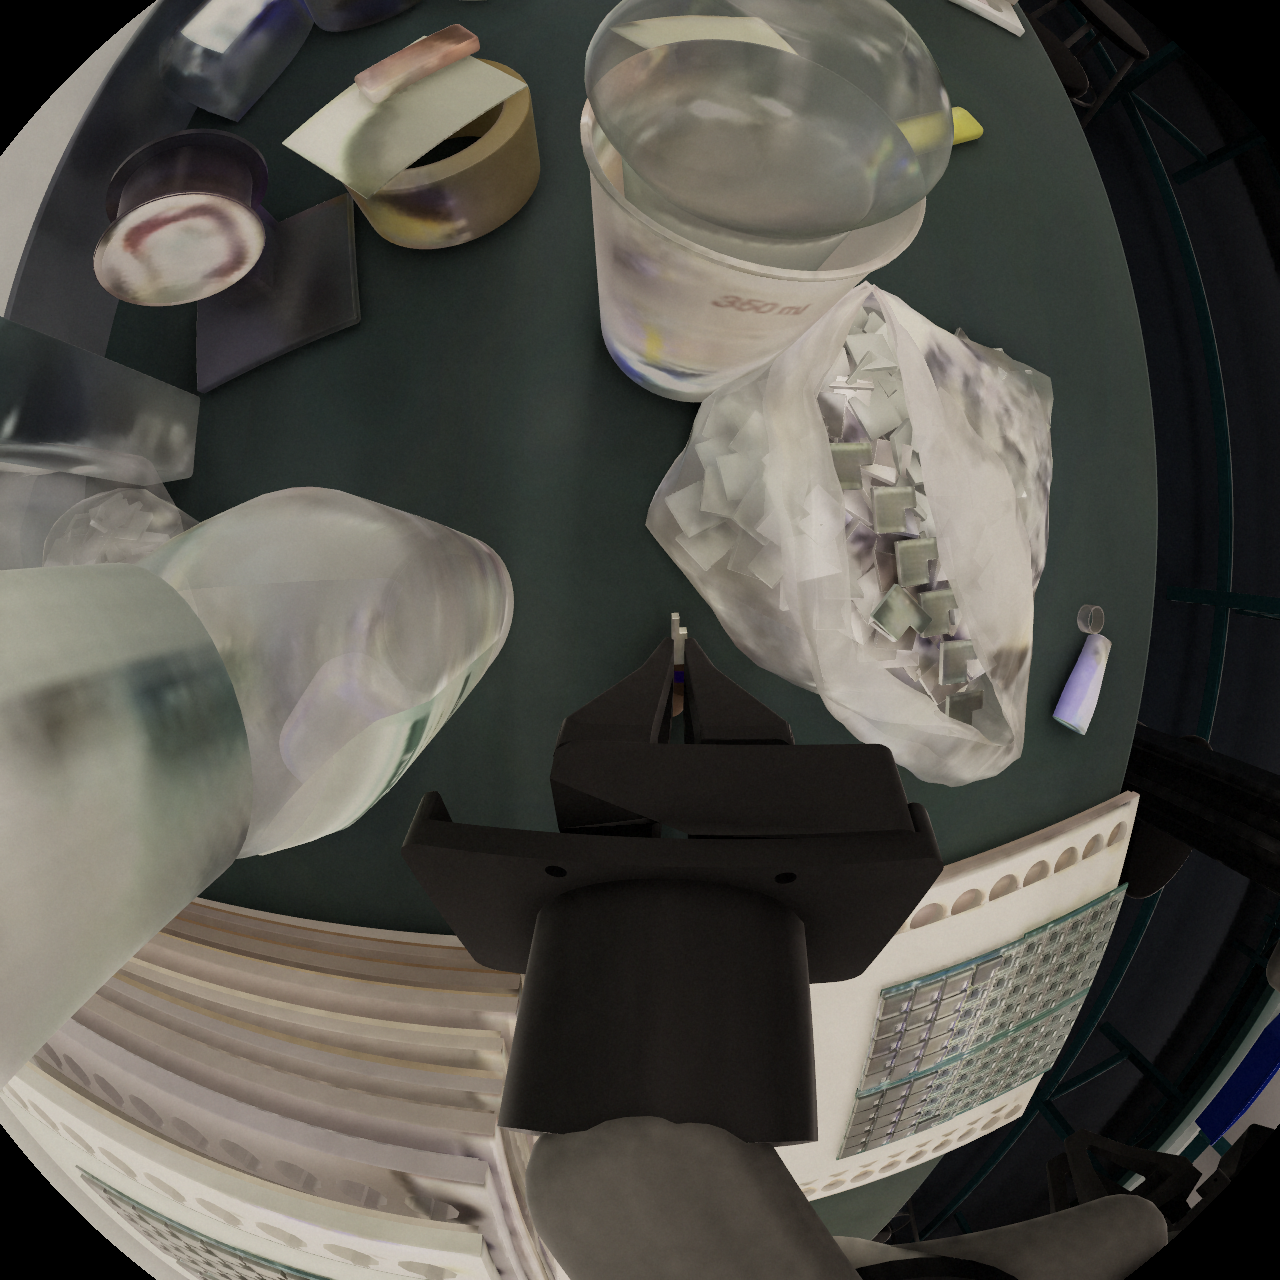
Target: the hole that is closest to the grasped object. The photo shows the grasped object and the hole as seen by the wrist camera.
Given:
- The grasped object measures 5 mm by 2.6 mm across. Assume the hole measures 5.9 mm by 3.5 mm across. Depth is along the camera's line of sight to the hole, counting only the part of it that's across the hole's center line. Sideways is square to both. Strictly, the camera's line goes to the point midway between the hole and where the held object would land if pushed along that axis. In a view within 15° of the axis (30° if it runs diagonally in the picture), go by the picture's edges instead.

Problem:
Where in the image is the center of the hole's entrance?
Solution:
(683, 677)
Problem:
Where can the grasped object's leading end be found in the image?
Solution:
(679, 662)
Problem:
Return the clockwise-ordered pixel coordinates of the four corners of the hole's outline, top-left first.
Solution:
(675, 671), (691, 672), (691, 682), (675, 681)
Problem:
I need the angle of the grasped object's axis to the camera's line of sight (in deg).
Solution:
46°
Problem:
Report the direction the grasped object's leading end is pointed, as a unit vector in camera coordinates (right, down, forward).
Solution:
[0.04, 0.75, 0.66]
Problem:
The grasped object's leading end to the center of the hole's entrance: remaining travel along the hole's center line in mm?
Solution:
7.2 mm
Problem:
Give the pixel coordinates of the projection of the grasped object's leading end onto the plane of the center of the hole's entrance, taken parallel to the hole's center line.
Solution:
(675, 668)
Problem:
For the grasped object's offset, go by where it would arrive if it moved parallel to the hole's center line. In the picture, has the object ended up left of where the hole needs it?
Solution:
Yes
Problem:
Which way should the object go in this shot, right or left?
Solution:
It should go right.
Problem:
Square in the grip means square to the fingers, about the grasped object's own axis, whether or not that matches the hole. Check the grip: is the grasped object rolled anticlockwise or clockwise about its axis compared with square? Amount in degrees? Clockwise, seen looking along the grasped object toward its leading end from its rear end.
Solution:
anticlockwise, 6°
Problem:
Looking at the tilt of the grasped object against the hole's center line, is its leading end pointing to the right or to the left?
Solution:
right
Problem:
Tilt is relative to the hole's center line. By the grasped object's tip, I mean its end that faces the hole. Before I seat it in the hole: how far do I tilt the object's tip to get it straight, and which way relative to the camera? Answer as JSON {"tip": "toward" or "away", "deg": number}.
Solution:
{"tip": "away", "deg": 22}
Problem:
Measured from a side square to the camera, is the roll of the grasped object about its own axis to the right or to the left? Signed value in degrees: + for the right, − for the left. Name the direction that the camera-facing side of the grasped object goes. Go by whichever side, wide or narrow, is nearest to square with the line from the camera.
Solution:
+6
